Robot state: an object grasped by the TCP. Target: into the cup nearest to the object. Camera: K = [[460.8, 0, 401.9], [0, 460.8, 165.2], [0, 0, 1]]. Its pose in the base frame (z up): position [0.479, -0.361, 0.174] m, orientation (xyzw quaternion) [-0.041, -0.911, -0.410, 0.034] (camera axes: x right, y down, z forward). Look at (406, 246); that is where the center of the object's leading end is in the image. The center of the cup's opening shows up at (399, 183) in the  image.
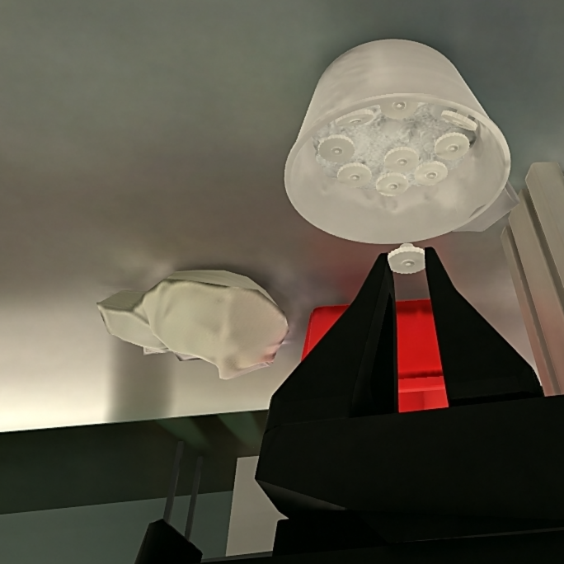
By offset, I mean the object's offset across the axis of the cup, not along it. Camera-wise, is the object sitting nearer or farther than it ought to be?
farther

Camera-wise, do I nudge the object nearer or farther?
nearer

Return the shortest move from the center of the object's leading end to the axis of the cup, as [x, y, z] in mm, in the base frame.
[0.0, -3.6, 0.0]

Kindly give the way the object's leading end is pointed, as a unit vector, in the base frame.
[-0.03, 0.02, -1.00]

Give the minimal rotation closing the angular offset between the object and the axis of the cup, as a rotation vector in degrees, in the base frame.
[-1, -2, 0]
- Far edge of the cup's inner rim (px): (406, 240)
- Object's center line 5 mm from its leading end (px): (407, 258)
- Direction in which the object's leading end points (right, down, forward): [-0.06, -0.73, 0.68]
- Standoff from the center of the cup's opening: 28.3 mm
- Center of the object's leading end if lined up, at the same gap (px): (406, 241)
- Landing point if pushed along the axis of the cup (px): (399, 189)
